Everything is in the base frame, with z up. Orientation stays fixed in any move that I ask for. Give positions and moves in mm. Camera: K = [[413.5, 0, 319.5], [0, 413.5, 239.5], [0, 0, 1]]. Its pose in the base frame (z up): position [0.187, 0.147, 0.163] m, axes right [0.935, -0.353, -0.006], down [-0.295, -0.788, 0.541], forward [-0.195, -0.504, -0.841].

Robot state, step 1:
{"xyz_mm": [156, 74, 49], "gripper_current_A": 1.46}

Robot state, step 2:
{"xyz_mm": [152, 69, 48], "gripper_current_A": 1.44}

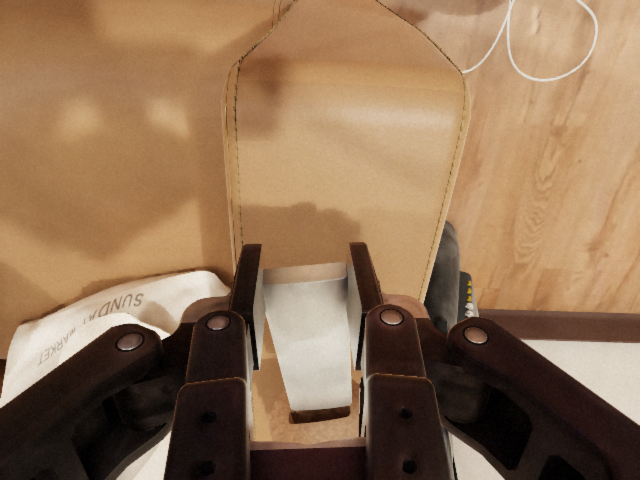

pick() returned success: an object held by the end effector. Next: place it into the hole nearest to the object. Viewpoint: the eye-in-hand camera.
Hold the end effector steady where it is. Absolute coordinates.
[152, 69, 48]
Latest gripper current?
1.44 A
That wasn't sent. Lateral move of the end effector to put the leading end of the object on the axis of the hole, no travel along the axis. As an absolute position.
[150, 69, 51]
